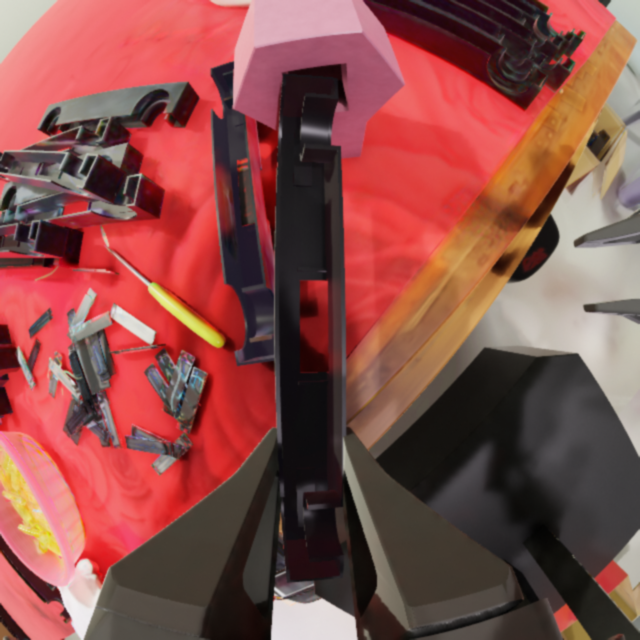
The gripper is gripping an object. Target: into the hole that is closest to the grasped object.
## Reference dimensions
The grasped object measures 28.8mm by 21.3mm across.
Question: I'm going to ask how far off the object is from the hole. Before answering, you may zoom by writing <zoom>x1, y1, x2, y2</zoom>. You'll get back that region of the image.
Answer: <zoom>130, 20, 470, 360</zoom>
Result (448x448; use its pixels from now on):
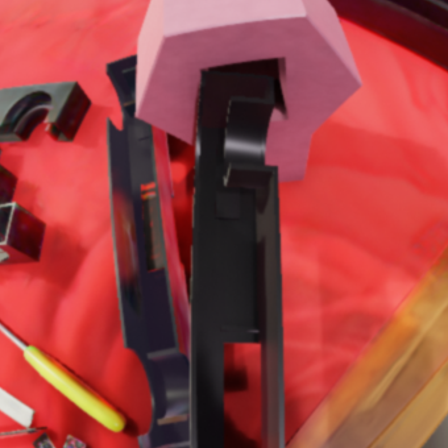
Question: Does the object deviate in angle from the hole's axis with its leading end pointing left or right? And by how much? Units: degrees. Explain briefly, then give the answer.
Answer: Leading end at (232, 102)
50 mm back along its center line: (230, 235)
If it were straight, that would be at (248, 235)
The difference has a component of 17.7 px left
At about 3.61 px/mm, that's 17.7 / 3.61 = 4.9 mm
Its tail end leans asin(4.9 / 50) = 6° that way, so its leading end points right
=> 6 degrees right
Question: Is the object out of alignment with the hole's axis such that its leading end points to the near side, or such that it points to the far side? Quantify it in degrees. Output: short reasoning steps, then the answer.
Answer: If it were straight, the object would be seen about 49° from end-on
It's seen about 48° from end-on
Its tail end leans 49 - 48 = 1° to the near side, so its leading end points to the far side
=> 1 degree to the far side
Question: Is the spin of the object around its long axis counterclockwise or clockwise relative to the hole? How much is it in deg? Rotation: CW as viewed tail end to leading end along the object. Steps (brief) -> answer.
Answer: Across its leading end, its midline runs from (198, 100) to (264, 105)
Matched to the hole, that would run from (199, 105) to (265, 100)
So it's rolled about 14° clockwise
=> 14 degrees clockwise
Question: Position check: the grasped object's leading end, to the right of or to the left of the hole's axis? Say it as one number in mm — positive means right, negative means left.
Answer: -5.4
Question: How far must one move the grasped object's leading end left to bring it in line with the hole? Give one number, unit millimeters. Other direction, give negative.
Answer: -5.4
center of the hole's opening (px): (248, 95)
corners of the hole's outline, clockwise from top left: (199, 69), (285, 56), (288, 119), (217, 129)
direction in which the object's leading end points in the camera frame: [-0.01, -1.00, 0.03]
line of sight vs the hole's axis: 48 degrees
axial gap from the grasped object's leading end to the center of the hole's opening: 2.7 mm
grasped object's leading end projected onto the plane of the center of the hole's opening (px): (231, 96)
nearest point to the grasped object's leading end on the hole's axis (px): (248, 101)
